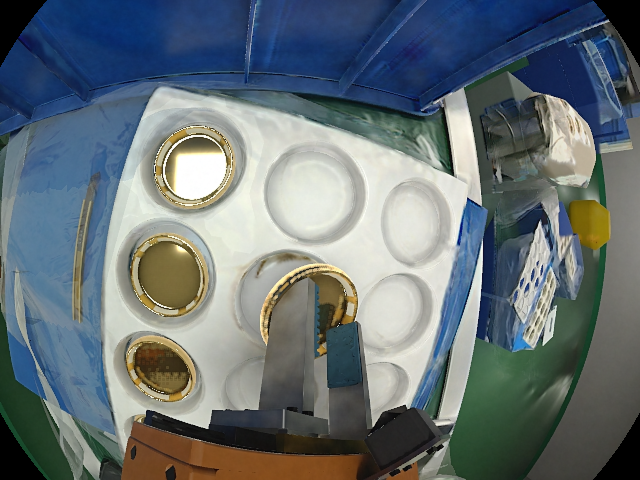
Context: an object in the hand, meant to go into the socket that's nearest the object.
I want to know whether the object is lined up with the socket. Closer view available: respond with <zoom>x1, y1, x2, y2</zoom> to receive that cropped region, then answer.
<zoom>210, 180, 410, 380</zoom>
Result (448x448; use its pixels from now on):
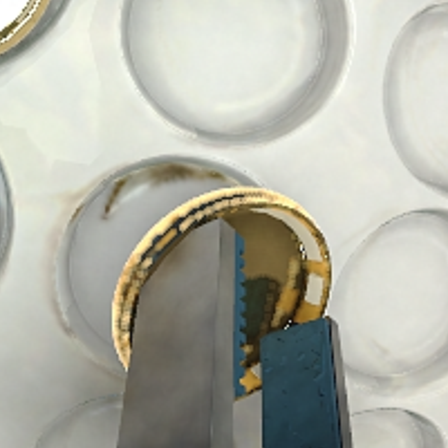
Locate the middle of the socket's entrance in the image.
[180, 276]
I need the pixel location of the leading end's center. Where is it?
[220, 295]
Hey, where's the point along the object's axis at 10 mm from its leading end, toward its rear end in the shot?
[238, 311]
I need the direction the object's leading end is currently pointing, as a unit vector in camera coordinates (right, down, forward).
[-0.52, -0.22, 0.82]
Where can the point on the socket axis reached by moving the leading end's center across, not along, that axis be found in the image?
[201, 310]
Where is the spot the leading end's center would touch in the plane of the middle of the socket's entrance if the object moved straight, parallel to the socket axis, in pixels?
[196, 264]
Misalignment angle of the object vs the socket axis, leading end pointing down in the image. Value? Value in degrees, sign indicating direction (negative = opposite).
-11
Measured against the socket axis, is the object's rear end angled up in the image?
No
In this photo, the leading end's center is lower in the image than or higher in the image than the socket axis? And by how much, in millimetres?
Higher, 4.1 mm
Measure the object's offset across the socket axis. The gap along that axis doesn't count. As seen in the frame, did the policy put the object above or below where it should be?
Above
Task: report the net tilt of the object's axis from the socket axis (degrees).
19°
